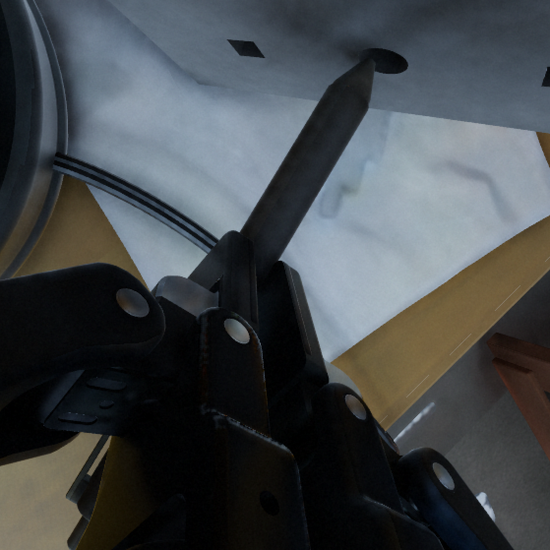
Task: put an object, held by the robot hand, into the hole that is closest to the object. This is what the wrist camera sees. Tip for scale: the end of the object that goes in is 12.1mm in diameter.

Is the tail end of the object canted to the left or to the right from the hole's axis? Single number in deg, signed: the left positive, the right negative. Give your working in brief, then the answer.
Leading end at [370, 60]
50 mm back along its center line: [274, 221]
If it were straight, that would be at [310, 241]
The difference has a component of 39.8 px to the left
At about 3.86 px/mm, that's 39.8 / 3.86 = 10.3 mm
Its tail end leans asin(10.3 / 50) = 12° that way, so its leading end points to the right
So: 12
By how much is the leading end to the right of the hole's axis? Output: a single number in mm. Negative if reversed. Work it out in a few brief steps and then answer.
Leading end at [370, 60], hole at [382, 61]
Gap along the axis ≈ 1.2 mm
Pushed straight in, it lands at [372, 56]
Its miss has a component of 11.8 px to the left
Scale that way ≈ 3.84 px/mm
Offset = 11.8 / 3.84 = 3.1 mm
So: -3.1
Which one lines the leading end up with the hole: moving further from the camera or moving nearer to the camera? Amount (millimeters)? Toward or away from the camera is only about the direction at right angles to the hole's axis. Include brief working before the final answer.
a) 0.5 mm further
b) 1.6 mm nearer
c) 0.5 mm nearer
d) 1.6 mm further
Leading end at [370, 60], hole at [382, 61]
Gap along the axis ≈ 1.2 mm
Pushed straight in, it lands at [372, 56]
Its miss has a component of 2.9 px nearer to the camera
Scale that way ≈ 1.84 px/mm
Offset = 2.9 / 1.84 = 1.6 mm
So: d
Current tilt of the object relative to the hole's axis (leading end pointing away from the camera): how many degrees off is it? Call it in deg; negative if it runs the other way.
8
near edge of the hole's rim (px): [387, 49]
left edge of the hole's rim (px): [358, 55]
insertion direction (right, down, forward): [0.31, -0.95, -0.02]
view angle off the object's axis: 58°
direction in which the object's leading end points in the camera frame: [0.52, -0.85, 0.08]
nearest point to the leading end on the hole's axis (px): [381, 66]
